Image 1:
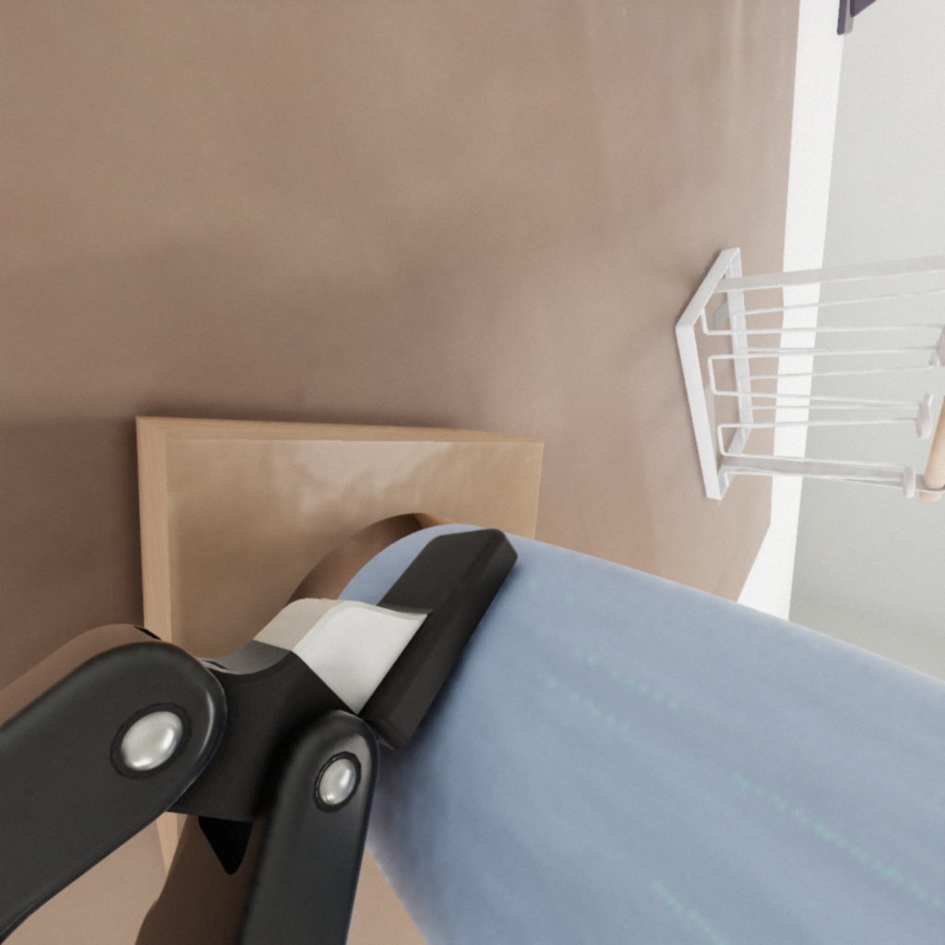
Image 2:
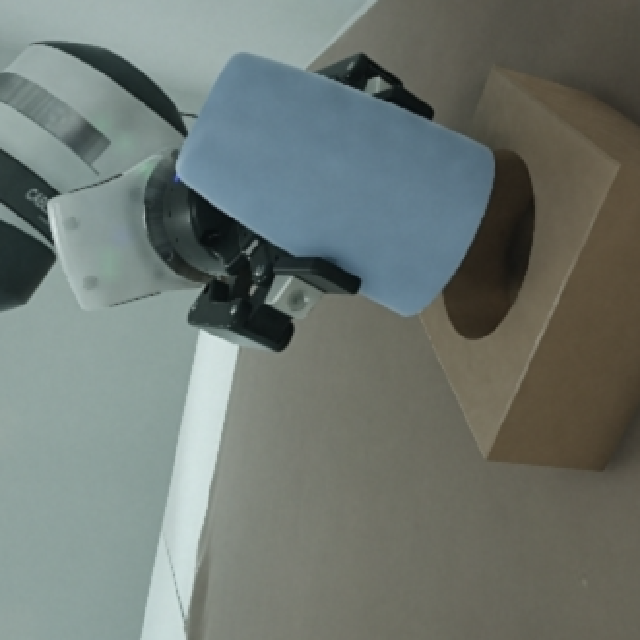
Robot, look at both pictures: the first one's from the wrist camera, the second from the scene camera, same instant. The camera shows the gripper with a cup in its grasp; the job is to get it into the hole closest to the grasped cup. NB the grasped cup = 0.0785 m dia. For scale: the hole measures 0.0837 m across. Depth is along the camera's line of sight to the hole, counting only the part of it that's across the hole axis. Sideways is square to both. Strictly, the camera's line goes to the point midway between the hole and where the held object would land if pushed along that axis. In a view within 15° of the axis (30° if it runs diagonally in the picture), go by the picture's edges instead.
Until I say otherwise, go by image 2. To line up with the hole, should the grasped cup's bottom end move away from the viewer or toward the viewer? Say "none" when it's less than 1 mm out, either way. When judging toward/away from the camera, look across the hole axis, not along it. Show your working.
Image 2: leading end at x=443, y=230, hole at x=483, y=242
Image 1: leading end at x=448, y=660, hole at x=399, y=640
Let g be the gap along the axis, d the offset away from image 2's camera, and s the offset downward in image 2
s ≈ -1.7 mm
In image 2 it looks 17.2 mm out along the axis: 0.9 g + 0.44 d = 17.2
In image 1 it looks -4.1 mm across the axis (down is positive): 0.93 d + 0.37 s = -4.1
Solving: g = 20.9 mm, d = -3.7 mm
Answer: away
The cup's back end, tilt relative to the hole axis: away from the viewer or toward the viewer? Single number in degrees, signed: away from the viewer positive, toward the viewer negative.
5
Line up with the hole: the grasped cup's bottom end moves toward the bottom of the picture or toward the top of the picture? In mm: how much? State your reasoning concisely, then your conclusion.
Leading end at x=443, y=230, hole at x=483, y=242
Gap along the axis ≈ 21.0 mm
Pushed straight in, it lands at x=488, y=239
Its miss has a component of 4.0 px toward the top of the picture
Scale that way ≈ 2.32 px/mm
Offset = 4.0 / 2.32 = 1.7 mm
Answer: 1.7 mm down
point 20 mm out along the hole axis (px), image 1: x=438, y=671
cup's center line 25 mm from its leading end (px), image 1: x=501, y=696
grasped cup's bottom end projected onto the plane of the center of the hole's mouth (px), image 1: x=407, y=629
